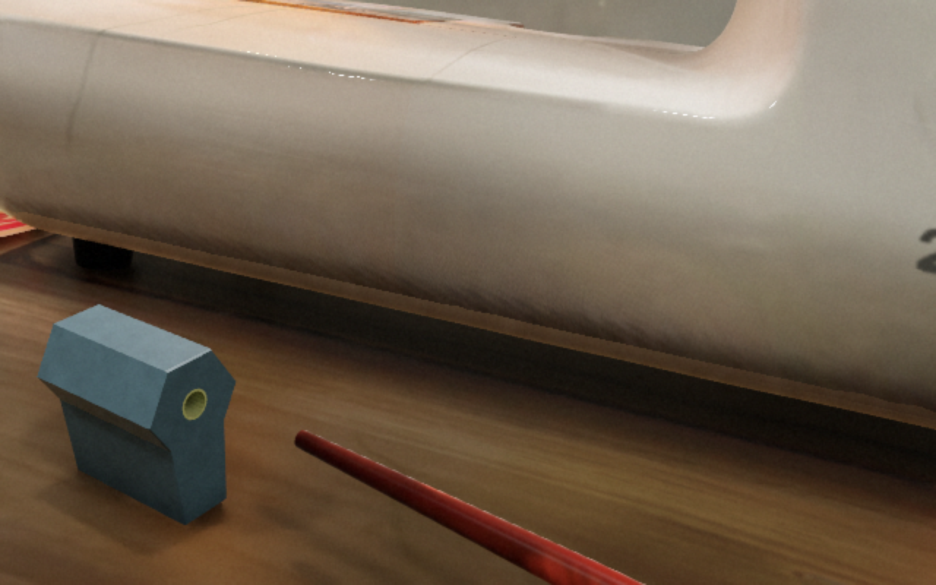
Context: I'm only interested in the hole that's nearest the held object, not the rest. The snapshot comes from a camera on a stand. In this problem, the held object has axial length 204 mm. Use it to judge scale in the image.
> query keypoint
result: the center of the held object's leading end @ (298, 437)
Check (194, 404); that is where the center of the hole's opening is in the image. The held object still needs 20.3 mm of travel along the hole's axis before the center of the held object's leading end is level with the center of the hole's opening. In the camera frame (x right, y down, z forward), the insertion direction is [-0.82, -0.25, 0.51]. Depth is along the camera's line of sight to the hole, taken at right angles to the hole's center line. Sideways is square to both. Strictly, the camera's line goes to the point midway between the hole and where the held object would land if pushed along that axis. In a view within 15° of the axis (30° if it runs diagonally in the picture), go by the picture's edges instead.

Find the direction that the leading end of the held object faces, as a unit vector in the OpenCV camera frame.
[-0.78, -0.28, 0.56]

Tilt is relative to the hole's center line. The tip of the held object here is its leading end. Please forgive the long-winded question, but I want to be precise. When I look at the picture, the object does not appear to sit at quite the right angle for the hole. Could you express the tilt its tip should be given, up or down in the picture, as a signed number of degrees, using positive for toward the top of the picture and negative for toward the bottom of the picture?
-3°

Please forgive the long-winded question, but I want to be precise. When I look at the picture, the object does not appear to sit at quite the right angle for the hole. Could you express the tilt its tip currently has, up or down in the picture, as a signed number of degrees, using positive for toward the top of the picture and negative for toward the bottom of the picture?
+3°

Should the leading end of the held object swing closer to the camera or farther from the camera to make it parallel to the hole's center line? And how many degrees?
closer, 3°

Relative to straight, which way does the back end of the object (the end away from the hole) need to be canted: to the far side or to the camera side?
Far side

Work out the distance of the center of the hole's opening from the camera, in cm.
21.5 cm

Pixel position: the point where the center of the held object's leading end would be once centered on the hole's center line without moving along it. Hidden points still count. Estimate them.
(273, 438)

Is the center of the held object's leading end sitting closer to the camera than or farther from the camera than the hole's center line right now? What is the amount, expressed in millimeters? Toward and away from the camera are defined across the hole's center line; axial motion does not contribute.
farther, 6.6 mm

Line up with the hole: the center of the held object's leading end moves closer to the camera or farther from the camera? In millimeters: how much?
closer, 6.6 mm

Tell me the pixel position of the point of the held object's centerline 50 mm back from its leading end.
(515, 547)

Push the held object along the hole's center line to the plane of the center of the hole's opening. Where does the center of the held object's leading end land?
(220, 403)

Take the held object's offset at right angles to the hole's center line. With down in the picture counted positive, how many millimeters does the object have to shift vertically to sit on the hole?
2.0 mm

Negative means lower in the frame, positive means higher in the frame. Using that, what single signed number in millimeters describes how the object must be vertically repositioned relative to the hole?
-2.0 mm

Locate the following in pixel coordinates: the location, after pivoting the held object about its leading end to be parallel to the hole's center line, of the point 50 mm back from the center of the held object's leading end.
(527, 536)
